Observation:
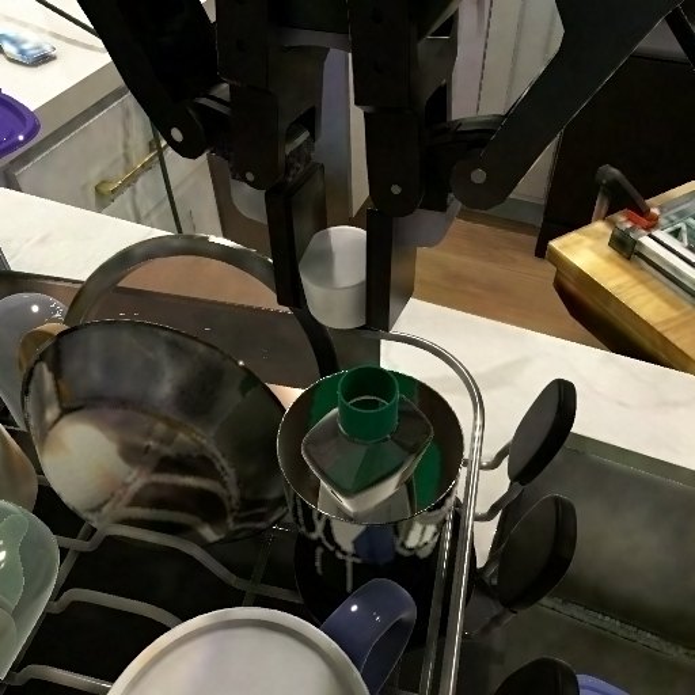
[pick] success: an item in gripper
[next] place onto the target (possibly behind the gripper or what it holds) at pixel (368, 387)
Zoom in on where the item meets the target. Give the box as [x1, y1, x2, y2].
[250, 170, 530, 450]
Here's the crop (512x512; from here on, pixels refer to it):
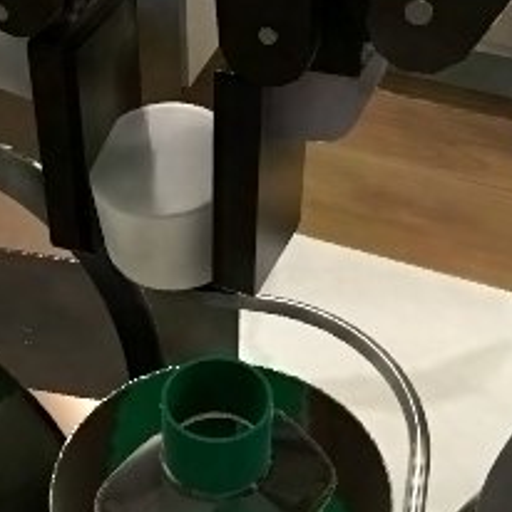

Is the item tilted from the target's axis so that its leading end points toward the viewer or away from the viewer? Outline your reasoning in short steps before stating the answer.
Leading end at [177, 231]
10 mm back along its center line: [170, 191]
If it were straight, that would be at [175, 183]
The difference has a component of 7.4 px toward the viewer
At about 4.21 px/mm, that's 7.4 / 4.21 = 1.8 mm
Its top leans asin(1.8 / 10) = 10° that way, so its leading end points away from the viewer
=> away

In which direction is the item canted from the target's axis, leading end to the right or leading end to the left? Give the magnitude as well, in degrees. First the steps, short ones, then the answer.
Leading end at [177, 231]
10 mm back along its center line: [170, 191]
If it were straight, that would be at [175, 183]
The difference has a component of 5.4 px to the left
At about 6.5 px/mm, that's 5.4 / 6.5 = 0.8 mm
Its top leans asin(0.8 / 10) = 5° that way, so its leading end points to the right
=> 5 deg right

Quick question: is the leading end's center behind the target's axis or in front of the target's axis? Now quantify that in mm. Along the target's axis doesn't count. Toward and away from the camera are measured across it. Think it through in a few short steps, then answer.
Leading end at [177, 231], target at [216, 397]
Gap along the axis ≈ 35.7 mm
Pushed straight on, it lands at [182, 375]
Its miss has a component of 22.5 px away from the viewer
Scale that way ≈ 4.21 px/mm
Offset = 22.5 / 4.21 = 5.3 mm
=> 5.3 mm behind

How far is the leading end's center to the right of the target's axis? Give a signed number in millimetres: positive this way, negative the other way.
-6.2
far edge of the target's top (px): [215, 355]
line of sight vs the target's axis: 40 deg
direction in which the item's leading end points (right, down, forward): [0.11, 0.54, 0.83]
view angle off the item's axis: 38 deg
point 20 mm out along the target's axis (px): [216, 321]
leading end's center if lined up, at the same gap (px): [216, 253]
